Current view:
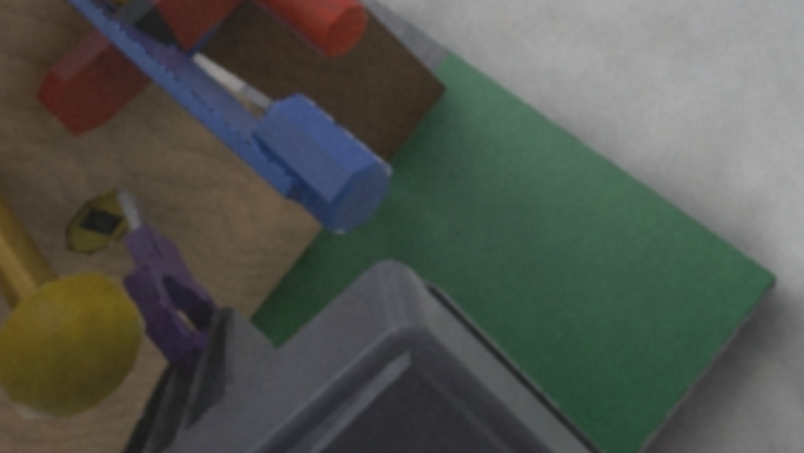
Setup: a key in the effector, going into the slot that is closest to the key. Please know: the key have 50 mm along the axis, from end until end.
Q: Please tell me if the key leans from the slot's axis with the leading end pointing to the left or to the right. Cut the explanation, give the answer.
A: right

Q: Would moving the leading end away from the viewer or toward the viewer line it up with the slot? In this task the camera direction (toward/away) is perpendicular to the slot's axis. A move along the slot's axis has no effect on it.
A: away

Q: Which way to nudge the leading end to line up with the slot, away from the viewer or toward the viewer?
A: away

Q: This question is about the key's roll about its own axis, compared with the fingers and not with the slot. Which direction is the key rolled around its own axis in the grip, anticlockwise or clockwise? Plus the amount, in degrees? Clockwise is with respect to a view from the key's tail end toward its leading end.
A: Hard to tell from this view: probably between 33.0° clockwise and 2.0° clockwise. I'd look again from closer, or from another side.

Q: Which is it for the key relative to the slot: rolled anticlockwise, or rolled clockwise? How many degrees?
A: Unclear from this view: probably between 30.0° clockwise and 1.0° anticlockwise. I'd look again from closer, or from another side.

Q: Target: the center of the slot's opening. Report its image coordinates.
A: (101, 222)

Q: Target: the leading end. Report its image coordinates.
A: (128, 194)

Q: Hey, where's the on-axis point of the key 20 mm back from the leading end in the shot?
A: (157, 256)

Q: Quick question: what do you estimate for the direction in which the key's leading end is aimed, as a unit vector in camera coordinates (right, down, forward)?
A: [-0.47, -0.60, 0.65]

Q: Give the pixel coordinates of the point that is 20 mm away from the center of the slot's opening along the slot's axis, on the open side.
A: (144, 276)

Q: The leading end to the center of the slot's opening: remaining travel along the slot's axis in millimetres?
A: 3 mm

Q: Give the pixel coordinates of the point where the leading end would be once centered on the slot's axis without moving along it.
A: (107, 230)

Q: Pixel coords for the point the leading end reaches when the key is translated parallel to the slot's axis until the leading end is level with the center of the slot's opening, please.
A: (121, 186)

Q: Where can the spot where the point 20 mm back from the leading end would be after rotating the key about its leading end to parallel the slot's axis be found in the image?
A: (174, 247)
